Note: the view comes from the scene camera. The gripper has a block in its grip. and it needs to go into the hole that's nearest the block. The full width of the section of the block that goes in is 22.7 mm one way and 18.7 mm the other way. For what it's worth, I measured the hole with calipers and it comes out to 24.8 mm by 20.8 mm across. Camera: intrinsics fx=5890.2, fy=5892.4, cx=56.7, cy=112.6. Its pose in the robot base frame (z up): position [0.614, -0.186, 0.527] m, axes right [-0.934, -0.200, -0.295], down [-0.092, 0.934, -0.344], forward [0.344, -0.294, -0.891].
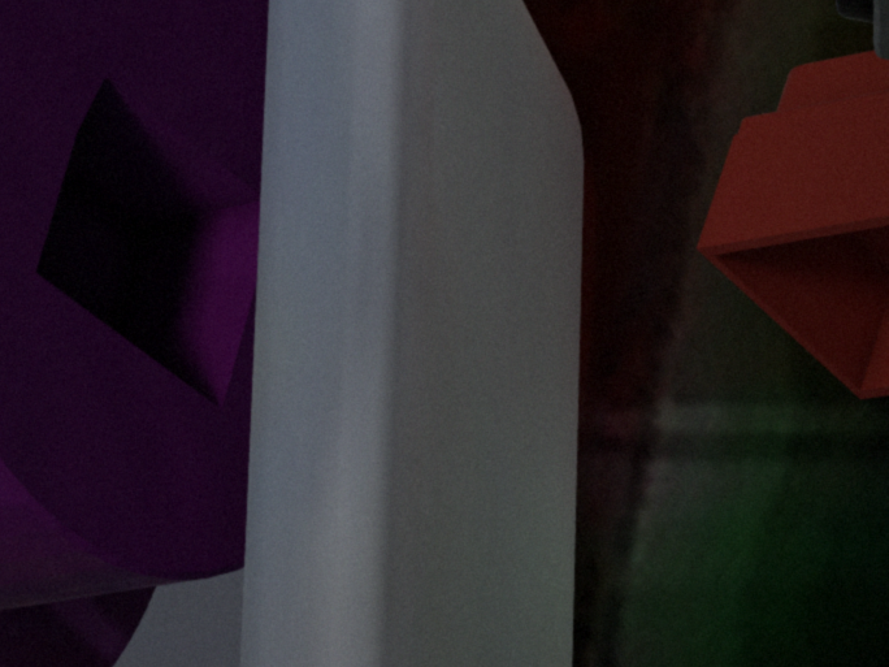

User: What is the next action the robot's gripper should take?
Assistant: Tilt the block's back end 2° further from the camera, pivoting on its leading end. Roll it 4° anticlockwise, as seen from its back end. Move the block 10.2 mm toward the top of the picture and 11.7 mm nearer to the camera. Then guide it straight in.
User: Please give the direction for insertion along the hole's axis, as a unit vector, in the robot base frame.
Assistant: [0.88, 0.09, -0.46]
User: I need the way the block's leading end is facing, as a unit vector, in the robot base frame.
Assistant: [0.87, 0.06, -0.49]
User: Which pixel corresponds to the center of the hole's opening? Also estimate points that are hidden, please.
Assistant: (159, 239)
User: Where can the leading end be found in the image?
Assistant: (809, 230)
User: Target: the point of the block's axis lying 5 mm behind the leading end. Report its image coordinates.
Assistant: (857, 222)
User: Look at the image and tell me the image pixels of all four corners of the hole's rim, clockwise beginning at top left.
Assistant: (96, 68), (277, 208), (221, 409), (35, 272)
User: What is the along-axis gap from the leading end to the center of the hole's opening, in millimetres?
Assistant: 60.9 mm
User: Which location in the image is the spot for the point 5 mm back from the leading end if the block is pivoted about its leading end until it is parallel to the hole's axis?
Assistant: (858, 221)
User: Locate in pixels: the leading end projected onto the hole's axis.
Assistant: (699, 125)
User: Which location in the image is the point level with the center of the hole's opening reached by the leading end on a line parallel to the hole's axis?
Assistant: (269, 334)
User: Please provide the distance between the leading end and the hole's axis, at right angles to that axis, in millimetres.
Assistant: 15.5 mm
